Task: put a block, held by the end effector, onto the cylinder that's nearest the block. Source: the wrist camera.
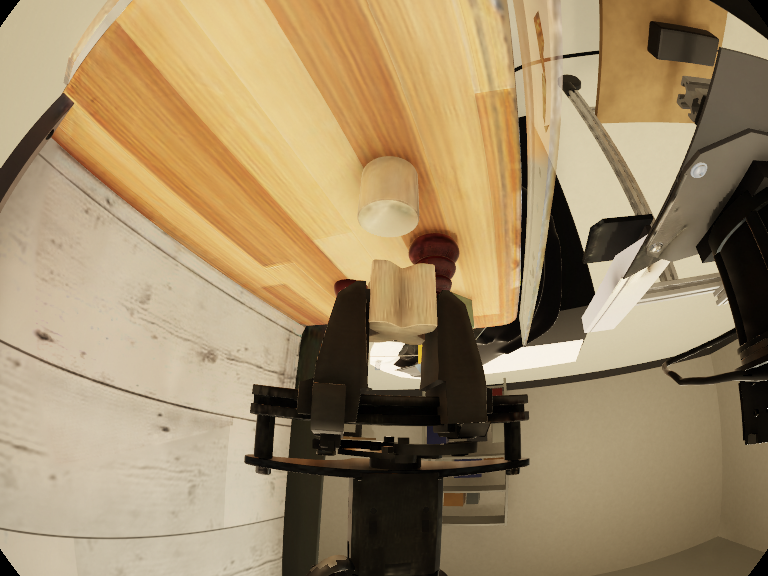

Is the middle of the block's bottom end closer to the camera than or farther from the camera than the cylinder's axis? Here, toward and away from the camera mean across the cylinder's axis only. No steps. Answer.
closer
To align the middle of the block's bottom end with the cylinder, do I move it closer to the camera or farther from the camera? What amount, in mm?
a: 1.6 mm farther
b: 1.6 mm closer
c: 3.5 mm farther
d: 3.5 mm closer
c
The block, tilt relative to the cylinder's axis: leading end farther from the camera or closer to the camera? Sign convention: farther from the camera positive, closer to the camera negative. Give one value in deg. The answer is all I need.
-0.3
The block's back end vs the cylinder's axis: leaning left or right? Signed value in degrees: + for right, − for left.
0.4
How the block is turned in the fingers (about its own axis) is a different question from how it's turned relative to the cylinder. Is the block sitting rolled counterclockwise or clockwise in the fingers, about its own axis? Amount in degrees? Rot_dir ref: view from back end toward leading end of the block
0.7° counterclockwise
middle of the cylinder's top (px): [388, 220]
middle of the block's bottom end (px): [399, 276]
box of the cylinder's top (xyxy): [356, 199, 419, 238]
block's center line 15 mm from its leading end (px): [398, 311]
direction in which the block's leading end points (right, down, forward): [0.03, -0.90, 0.44]
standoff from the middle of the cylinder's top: 31.8 mm
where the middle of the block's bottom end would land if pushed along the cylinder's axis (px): [399, 215]
